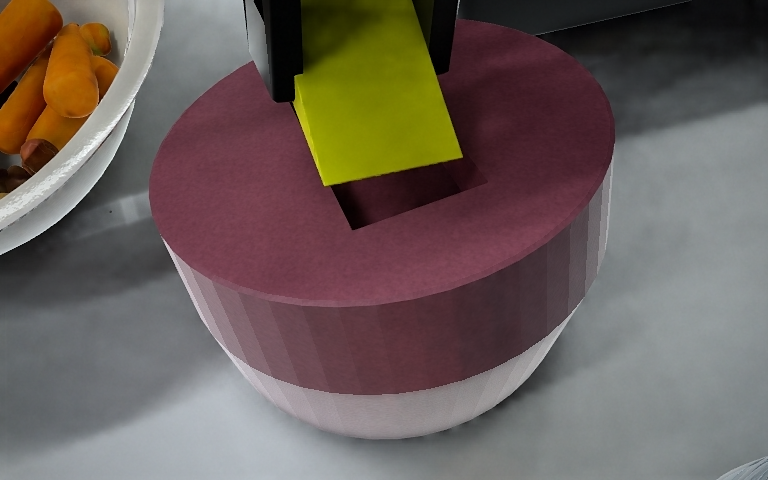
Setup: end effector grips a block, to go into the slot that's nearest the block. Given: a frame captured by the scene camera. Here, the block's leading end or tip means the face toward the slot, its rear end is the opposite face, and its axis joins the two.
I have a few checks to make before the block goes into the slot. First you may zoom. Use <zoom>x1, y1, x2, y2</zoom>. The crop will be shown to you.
<zoom>130, 0, 510, 380</zoom>
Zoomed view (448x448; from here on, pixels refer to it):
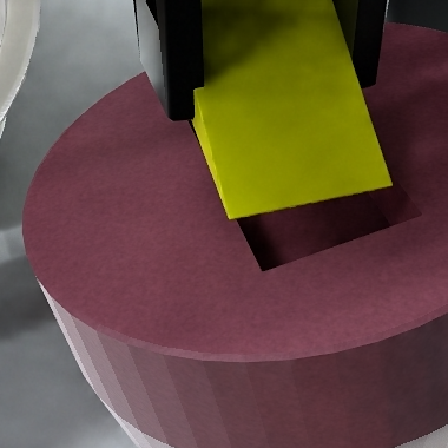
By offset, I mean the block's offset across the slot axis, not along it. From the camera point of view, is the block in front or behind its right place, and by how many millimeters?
Behind, 2.4 mm
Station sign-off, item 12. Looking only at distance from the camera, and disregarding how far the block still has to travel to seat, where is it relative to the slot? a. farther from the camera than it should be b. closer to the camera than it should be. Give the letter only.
a
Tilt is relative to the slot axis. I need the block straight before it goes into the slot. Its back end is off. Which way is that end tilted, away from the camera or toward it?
Toward the camera.
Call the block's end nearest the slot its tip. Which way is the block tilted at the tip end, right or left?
Left
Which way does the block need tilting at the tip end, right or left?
Right
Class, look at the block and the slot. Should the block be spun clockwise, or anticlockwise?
anticlockwise
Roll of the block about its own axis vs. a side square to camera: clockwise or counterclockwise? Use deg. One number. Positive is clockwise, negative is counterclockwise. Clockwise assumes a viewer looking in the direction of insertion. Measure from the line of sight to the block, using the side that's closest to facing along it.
-17
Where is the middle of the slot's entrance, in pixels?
[288, 153]
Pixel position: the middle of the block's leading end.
[262, 95]
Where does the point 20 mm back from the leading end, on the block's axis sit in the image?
[263, 3]
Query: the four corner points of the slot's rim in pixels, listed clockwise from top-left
[179, 103], [308, 62], [424, 215], [262, 271]
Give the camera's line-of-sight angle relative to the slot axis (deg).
55°
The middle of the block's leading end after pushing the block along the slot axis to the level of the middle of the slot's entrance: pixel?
[273, 149]
